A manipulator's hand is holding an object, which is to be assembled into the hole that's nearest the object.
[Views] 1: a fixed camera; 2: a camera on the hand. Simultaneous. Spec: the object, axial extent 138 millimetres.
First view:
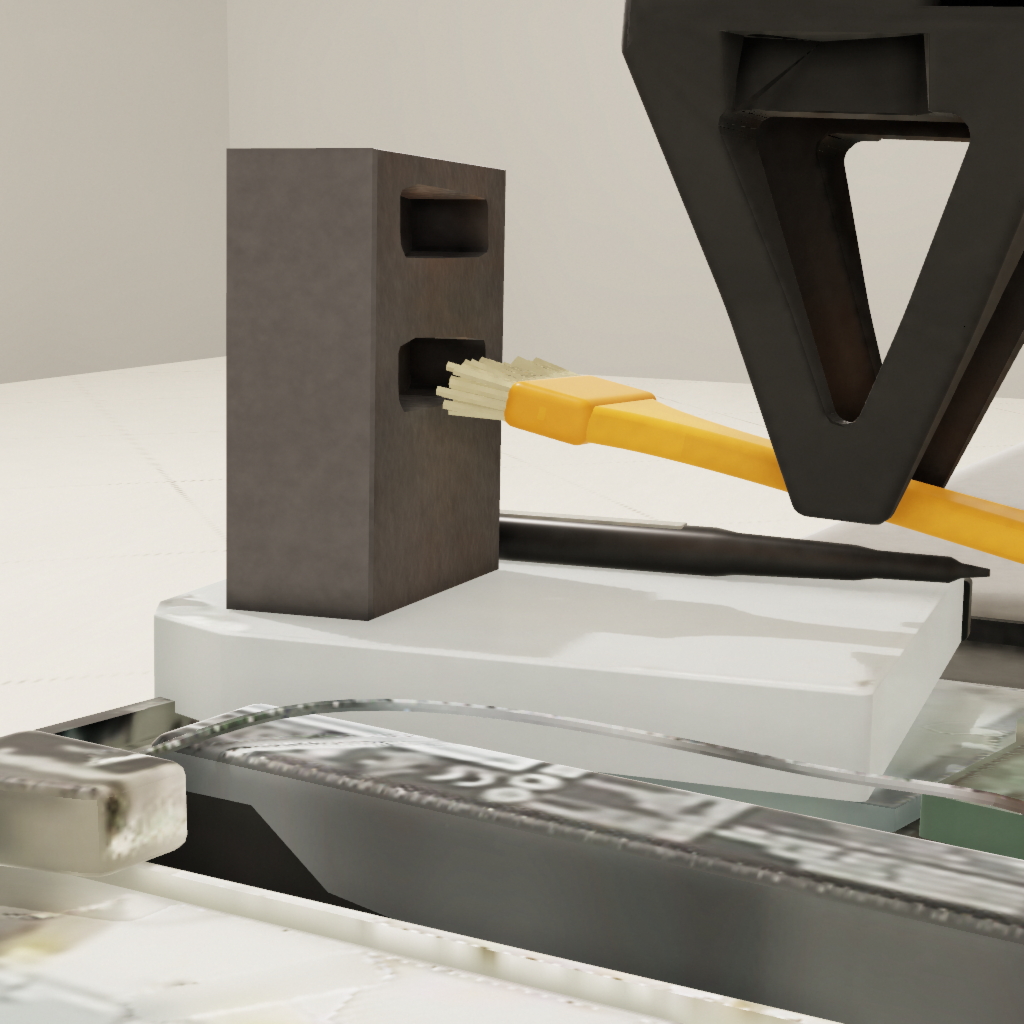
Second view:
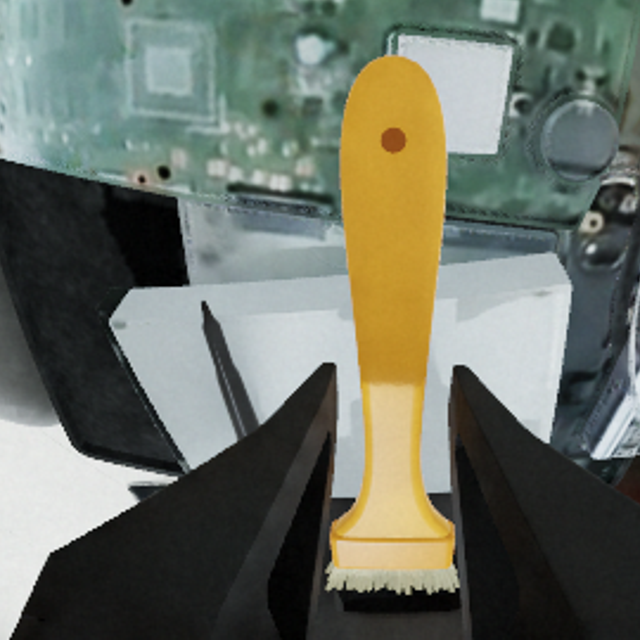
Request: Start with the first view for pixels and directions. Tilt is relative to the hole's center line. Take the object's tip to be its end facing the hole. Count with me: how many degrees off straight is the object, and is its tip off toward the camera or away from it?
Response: 5 degrees, away from the camera.

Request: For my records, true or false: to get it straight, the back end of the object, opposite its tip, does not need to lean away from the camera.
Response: False

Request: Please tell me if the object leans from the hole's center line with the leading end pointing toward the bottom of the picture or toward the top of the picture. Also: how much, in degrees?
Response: 12° up

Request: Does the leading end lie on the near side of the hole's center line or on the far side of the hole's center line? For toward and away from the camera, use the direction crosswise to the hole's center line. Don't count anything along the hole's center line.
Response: far side

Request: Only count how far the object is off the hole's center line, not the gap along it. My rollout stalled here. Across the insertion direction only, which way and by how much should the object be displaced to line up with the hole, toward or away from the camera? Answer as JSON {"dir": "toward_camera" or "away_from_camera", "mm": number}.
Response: {"dir": "toward_camera", "mm": 2.4}

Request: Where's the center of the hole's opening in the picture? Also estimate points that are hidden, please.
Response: (444, 370)

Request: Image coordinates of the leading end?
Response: (485, 380)

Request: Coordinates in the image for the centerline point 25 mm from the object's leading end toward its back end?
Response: (616, 418)

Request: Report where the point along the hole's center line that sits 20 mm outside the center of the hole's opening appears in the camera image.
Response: (555, 375)

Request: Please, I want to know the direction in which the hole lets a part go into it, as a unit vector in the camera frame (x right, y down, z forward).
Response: [-0.94, -0.06, 0.33]

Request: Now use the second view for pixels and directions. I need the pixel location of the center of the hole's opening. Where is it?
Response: (402, 596)

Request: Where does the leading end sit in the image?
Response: (392, 584)

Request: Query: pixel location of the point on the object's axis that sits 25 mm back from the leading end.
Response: (393, 531)

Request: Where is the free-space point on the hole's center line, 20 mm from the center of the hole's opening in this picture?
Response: (396, 570)

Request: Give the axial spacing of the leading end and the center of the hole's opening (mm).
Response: 6.6

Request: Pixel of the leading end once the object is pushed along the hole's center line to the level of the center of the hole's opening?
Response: (394, 592)

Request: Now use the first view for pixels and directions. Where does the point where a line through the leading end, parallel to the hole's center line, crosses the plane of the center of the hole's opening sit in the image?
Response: (449, 379)
